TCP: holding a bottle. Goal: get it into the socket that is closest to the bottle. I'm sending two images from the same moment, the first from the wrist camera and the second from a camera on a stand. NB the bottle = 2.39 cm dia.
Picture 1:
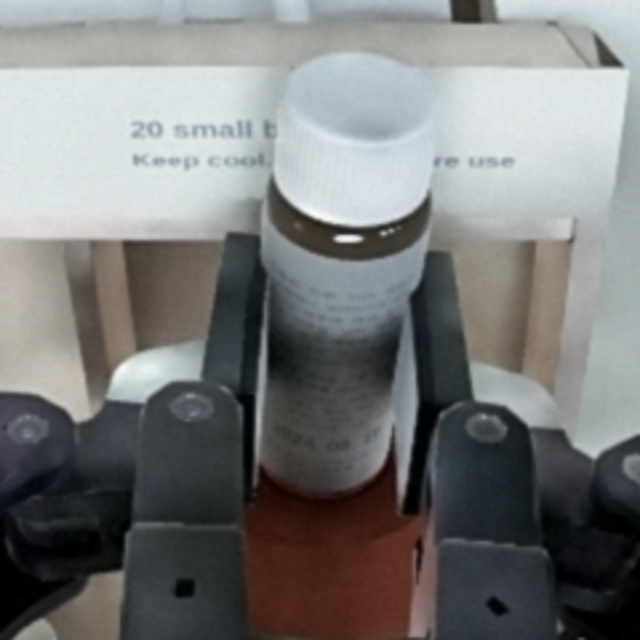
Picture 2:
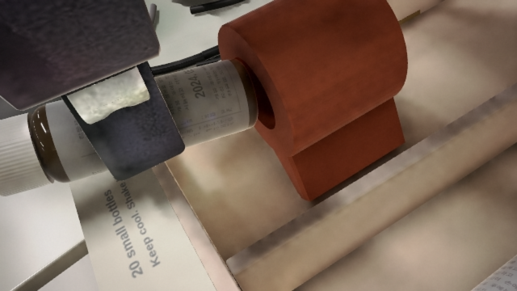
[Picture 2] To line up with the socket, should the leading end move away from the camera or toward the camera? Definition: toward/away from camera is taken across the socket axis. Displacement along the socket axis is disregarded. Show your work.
Picture 2: leading end at (245, 92), socket at (253, 94)
Picture 1: leading end at (320, 448), socket at (321, 450)
Let g be the gap along the axis, d the offset away from picture 2's camera, and s the offset downward in picture 2
s ≈ -1.7 mm
In picture 2 it looks 2.0 mm out along the axis: 0.96 g + 0.27 d = 2.0
In picture 1 it looks -0.2 mm across the axis (right is positive): 0.82 d - 0.58 s = -0.2
Solving: g = 2.5 mm, d = -1.4 mm
=> away

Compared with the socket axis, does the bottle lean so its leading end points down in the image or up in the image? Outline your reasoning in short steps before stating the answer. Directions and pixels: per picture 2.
Leading end at (245, 92)
50 mm back along its center line: (92, 134)
If it were straight, that would be at (106, 166)
The difference has a component of 35.0 px up in the image
At about 3.34 px/mm, that's 35.0 / 3.34 = 10.5 mm
Its back end leans asin(10.5 / 50) = 12° that way, so its leading end points down in the image
=> down

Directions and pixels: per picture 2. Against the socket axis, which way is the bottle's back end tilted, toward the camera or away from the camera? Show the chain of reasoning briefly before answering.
If it were straight, the bottle would be seen about 75° from end-on
It's seen about 73° from end-on
Its back end leans 75 - 73 = 2° toward the camera, so its leading end points away from the camera
=> toward
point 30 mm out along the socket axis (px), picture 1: (317, 318)
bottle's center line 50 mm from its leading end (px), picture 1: (343, 248)
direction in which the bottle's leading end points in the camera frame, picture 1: [-0.12, 0.77, 0.63]
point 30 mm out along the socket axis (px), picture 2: (174, 136)
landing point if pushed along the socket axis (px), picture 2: (252, 89)
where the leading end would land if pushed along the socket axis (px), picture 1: (320, 458)

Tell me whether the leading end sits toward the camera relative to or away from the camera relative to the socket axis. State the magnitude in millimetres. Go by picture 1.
toward, 2.3 mm

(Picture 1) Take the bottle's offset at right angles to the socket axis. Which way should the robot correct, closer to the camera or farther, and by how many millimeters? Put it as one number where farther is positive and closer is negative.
+2.3 mm
